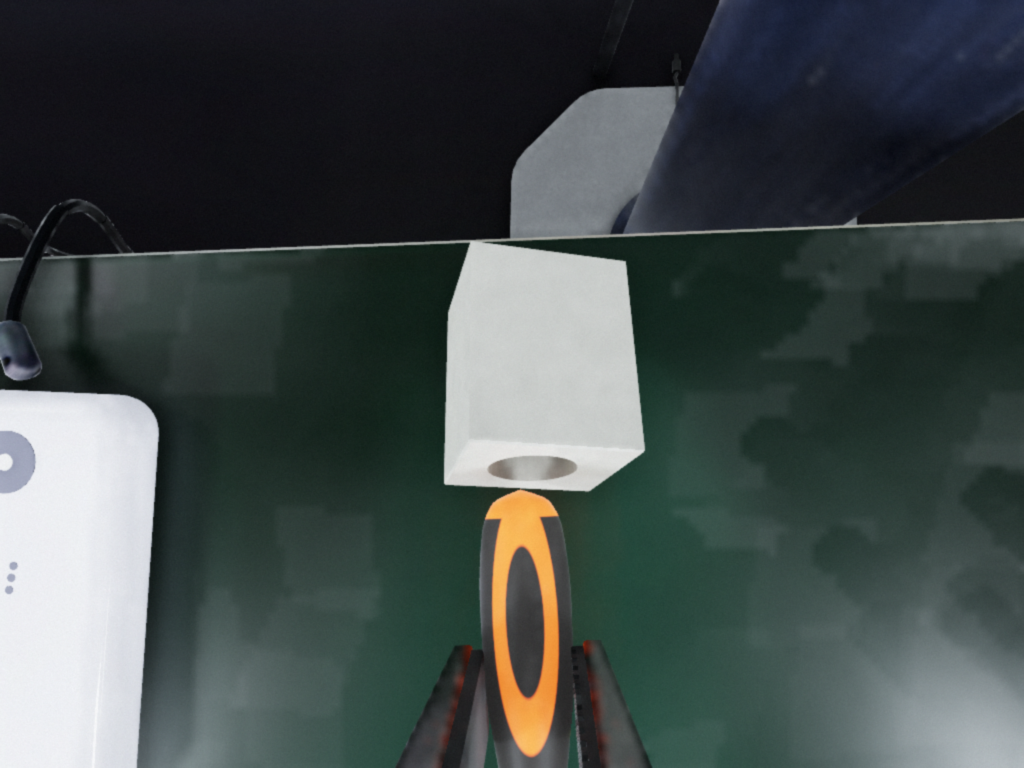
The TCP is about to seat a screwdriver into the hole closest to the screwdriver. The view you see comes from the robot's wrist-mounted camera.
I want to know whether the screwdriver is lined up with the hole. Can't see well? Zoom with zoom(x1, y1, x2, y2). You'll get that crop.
zoom(210, 228, 750, 768)
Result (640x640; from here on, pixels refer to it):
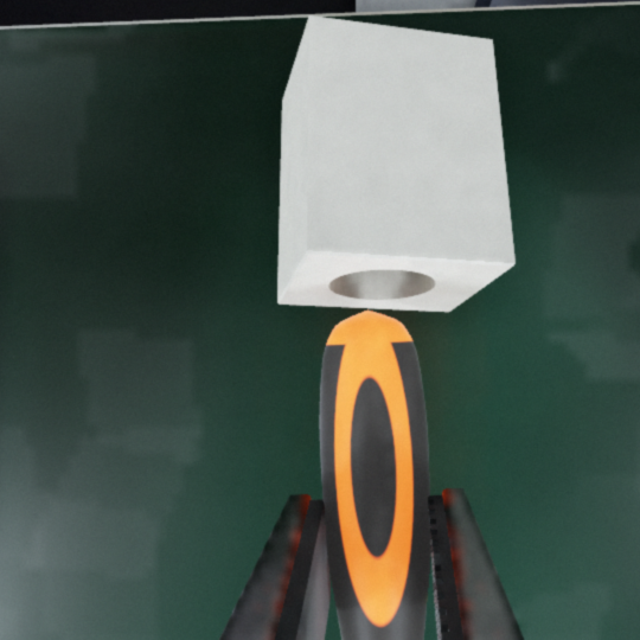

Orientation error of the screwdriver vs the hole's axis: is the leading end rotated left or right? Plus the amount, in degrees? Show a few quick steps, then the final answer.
Leading end at (367, 310)
50 mm back along its center line: (379, 561)
If it were straight, that would be at (373, 570)
The difference has a component of 5.2 px right
At about 5.14 px/mm, that's 5.2 / 5.14 = 1.0 mm
Its rear end leans asin(1.0 / 50) = 1° that way, so its leading end points left
=> left, 1 deg

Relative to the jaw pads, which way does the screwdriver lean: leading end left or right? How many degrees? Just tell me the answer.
0 deg

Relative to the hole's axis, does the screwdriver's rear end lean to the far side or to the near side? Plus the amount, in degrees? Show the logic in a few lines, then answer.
If it were straight, the screwdriver would be seen about 76° from end-on
It's seen about 88° from end-on
Its rear end leans 88 - 76 = 12° to the far side, so its leading end points to the near side
=> far side, 12 deg

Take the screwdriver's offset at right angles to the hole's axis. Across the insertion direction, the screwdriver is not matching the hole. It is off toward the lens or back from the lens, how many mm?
Toward the lens, 2.8 mm.

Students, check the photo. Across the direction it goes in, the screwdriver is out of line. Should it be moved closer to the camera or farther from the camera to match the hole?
Farther
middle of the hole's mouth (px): (382, 285)
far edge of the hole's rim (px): (382, 299)
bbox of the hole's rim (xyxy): [328, 269, 435, 299]
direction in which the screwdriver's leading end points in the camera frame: [-0.04, -0.98, 0.20]
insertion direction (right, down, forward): [-0.02, -0.92, 0.40]
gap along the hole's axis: 6.1 mm
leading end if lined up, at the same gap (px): (382, 312)
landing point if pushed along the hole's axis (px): (367, 282)
